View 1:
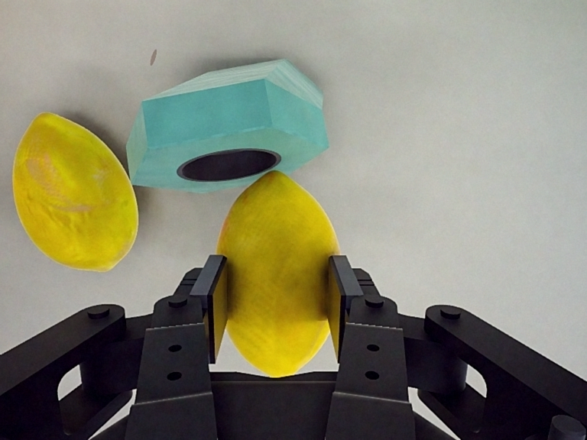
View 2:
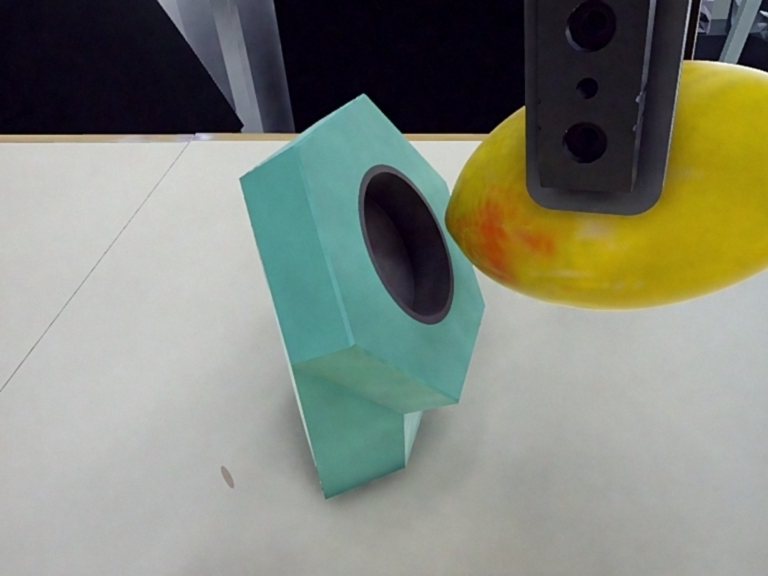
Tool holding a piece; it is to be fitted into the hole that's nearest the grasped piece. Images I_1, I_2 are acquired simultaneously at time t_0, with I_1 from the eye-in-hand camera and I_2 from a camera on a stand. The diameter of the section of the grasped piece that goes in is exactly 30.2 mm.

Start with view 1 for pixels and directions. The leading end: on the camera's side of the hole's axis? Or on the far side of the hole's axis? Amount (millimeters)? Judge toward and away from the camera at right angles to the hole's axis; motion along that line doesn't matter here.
3 mm to the far side

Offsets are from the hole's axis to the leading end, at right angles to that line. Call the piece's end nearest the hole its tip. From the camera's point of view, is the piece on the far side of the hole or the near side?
The far side

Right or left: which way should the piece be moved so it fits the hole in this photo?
left

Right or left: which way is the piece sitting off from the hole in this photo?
right

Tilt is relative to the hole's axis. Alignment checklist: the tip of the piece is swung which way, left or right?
right

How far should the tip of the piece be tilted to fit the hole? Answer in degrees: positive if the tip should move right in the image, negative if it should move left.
-8°

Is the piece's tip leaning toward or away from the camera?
It's leaning toward the camera.
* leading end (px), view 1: (274, 170)
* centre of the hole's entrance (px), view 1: (230, 166)
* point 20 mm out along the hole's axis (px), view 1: (238, 218)
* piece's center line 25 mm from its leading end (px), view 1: (276, 234)
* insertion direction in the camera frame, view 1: [-0.18, -0.97, 0.15]
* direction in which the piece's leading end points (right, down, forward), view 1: [-0.03, -1.00, -0.02]
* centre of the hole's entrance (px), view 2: (411, 243)
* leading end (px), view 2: (446, 222)
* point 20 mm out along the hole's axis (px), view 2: (489, 211)
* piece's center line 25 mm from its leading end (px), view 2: (543, 206)
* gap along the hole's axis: 3 mm
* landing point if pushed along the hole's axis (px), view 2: (435, 227)
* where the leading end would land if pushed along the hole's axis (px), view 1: (272, 162)
